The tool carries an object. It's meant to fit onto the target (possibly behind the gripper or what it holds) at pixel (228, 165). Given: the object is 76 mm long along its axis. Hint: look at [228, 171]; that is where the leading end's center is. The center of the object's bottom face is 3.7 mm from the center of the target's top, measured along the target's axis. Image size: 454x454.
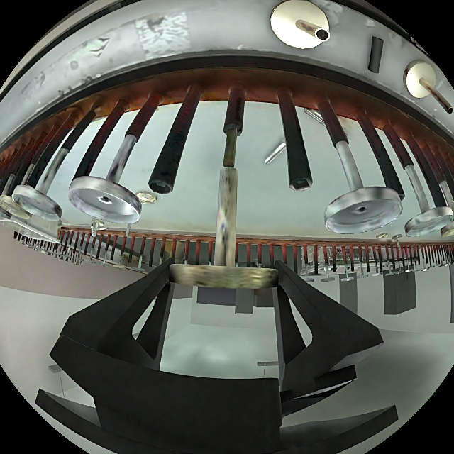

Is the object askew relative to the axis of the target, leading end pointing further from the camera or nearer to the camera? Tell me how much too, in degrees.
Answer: Nearer, 6°
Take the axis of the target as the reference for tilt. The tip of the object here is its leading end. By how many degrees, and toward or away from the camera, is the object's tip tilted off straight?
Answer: 6 degrees, toward the camera.
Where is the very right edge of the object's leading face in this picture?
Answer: [237, 171]
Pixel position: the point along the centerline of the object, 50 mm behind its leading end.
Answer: [225, 241]
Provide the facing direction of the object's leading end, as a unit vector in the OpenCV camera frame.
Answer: [0.05, -0.97, 0.25]
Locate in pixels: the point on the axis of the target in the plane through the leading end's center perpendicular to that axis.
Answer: [228, 169]
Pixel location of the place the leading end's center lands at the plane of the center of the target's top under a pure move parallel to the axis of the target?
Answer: [229, 167]
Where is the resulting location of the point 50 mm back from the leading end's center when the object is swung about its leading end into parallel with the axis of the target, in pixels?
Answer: [224, 239]
